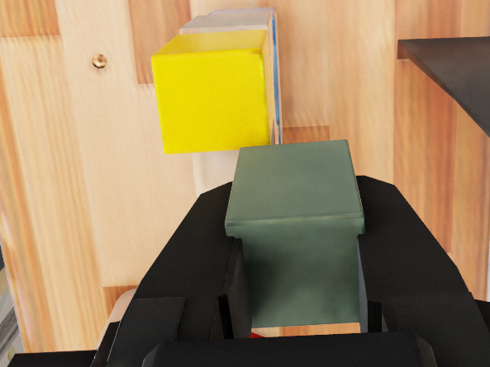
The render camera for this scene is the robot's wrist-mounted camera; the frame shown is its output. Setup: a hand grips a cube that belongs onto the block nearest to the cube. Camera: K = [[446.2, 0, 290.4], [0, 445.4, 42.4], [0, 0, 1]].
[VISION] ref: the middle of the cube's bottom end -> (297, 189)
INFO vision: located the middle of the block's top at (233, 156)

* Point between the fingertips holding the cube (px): (299, 216)
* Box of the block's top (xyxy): [186, 110, 278, 199]
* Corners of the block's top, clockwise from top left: (186, 115), (273, 110), (278, 195), (195, 199)
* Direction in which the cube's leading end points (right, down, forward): [0.00, -0.33, 0.94]
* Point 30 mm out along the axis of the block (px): (221, 206)
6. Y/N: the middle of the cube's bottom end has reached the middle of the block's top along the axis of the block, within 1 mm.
No
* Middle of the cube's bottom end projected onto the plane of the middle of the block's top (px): (295, 139)
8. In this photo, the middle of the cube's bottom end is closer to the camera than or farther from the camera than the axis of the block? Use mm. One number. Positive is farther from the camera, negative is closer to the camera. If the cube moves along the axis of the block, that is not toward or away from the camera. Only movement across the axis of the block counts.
-8.5
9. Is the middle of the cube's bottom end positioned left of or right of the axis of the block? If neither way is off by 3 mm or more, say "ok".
Right
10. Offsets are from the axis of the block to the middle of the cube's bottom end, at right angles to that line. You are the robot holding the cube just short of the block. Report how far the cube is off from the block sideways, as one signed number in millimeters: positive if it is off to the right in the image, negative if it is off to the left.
+20.5 mm
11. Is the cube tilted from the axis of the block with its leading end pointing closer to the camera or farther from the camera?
Closer
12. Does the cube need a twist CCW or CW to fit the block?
It needs a 2° twist CW.
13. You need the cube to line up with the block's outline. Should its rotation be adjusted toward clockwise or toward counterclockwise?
It should be adjusted toward clockwise.
